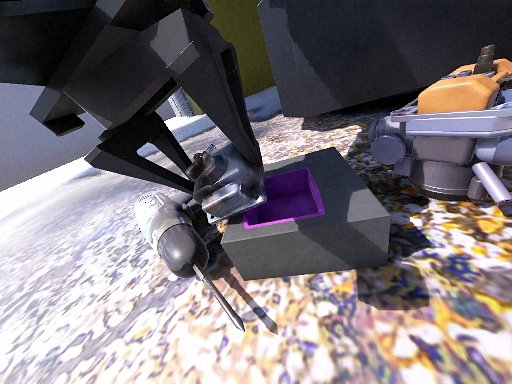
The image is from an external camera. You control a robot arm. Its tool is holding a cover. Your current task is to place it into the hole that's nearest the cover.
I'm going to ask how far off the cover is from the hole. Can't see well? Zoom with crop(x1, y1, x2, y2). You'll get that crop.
crop(70, 40, 350, 320)
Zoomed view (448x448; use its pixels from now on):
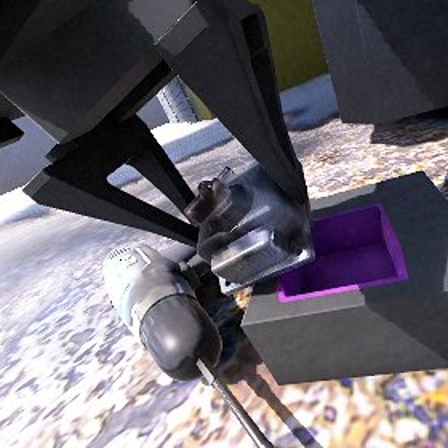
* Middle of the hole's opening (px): [333, 245]
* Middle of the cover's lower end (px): [265, 228]
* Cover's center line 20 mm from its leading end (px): [240, 208]
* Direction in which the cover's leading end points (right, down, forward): [0.54, 0.47, 0.70]
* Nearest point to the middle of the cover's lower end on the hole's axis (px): [323, 214]
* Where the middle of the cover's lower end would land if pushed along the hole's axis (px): [278, 257]
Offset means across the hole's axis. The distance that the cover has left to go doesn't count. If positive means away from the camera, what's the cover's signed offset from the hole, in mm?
+10.4 mm
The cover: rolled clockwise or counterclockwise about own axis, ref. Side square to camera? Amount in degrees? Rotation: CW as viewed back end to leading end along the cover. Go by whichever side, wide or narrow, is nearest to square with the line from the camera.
Clockwise, 35.8°
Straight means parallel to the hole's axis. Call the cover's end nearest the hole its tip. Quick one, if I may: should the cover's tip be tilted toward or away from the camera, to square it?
Toward
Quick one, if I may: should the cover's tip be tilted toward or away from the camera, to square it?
Toward
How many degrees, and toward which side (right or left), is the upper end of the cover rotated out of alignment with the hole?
18.7° to the left
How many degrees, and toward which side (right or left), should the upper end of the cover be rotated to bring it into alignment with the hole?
18.7° to the right
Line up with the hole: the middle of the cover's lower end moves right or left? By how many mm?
Right, 31.7 mm
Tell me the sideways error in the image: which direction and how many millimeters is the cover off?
Left, 31.7 mm
